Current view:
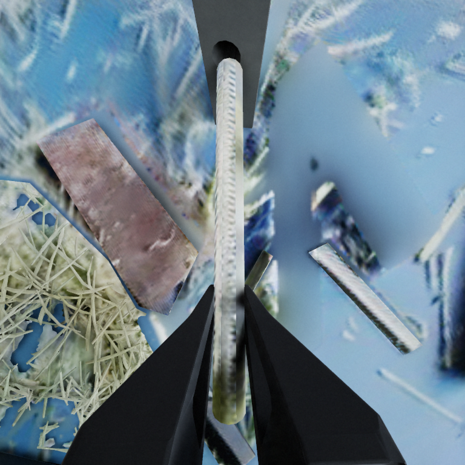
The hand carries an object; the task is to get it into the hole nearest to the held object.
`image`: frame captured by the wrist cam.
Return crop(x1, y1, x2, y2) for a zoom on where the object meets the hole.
crop(150, 0, 310, 160)
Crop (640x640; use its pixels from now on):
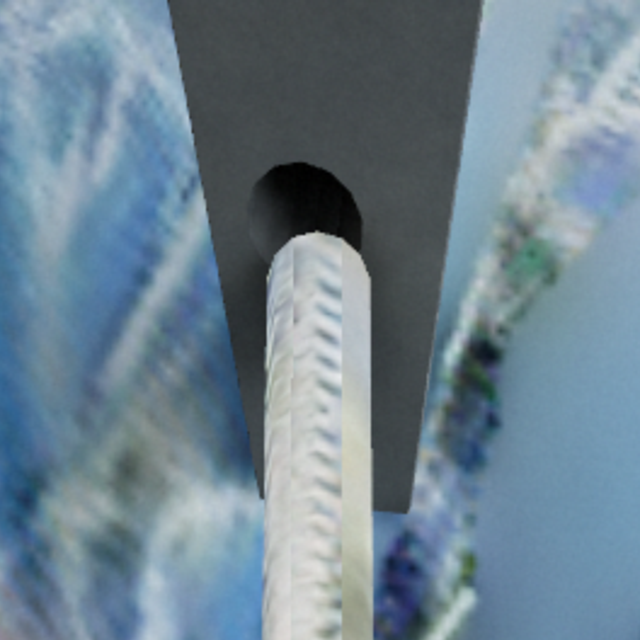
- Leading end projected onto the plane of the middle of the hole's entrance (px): (320, 276)
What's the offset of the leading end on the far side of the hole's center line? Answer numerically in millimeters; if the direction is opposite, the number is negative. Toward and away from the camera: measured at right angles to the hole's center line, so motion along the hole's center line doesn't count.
7.5
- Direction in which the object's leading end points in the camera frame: [0.00, -0.99, 0.14]
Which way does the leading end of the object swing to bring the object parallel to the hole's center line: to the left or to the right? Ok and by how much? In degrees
5.5 deg right
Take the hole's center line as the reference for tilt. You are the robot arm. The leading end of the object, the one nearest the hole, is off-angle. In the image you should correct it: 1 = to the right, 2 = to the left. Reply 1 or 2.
1
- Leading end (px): (318, 288)
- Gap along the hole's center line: 2.3 mm
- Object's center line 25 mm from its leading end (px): (318, 416)
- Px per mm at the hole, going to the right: 6.2
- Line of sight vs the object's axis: 39.9 deg
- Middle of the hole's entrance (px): (305, 228)
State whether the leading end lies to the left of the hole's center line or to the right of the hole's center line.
Right
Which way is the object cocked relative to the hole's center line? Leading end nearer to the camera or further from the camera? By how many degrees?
6.8 deg further
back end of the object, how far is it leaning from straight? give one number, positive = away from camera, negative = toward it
-6.8°
